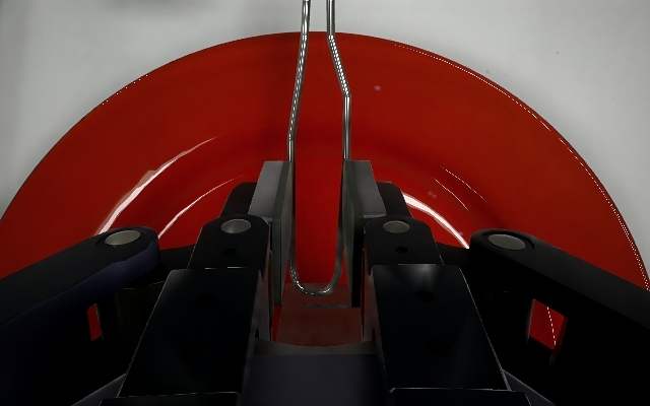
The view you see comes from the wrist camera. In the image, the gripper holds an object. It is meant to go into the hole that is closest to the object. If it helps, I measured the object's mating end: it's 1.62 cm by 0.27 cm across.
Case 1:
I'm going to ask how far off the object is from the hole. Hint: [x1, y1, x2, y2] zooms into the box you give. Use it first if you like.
[140, 50, 470, 380]
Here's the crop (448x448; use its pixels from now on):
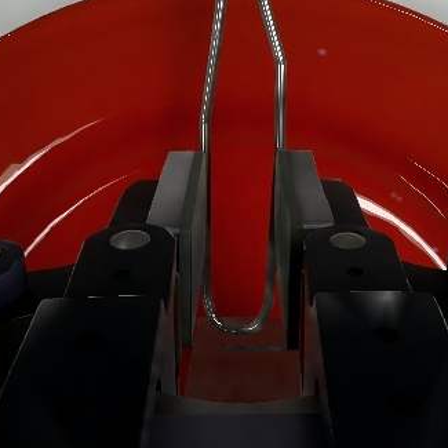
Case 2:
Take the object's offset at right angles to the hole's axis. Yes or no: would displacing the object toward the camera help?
No
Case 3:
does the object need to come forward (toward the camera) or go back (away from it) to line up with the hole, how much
back, 7.8 mm
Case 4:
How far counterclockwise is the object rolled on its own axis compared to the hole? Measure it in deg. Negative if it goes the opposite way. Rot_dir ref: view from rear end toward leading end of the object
-15.6
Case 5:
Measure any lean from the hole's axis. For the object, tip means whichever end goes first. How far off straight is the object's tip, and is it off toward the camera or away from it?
10.0°, away from the camera
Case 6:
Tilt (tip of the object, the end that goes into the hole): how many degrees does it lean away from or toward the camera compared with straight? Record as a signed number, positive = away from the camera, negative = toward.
10.0°
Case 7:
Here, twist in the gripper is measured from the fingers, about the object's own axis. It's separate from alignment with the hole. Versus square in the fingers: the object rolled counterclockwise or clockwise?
Clockwise
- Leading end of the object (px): (235, 334)
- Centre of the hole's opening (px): (261, 348)
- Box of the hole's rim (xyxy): [222, 345, 298, 350]
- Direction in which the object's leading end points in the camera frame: [-0.03, 0.96, 0.26]
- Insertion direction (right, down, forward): [-0.02, 1.00, 0.09]
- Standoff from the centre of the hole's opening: 0.0052 m
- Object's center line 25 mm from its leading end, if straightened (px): (238, 216)
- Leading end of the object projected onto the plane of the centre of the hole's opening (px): (234, 358)
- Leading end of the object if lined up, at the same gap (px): (261, 325)
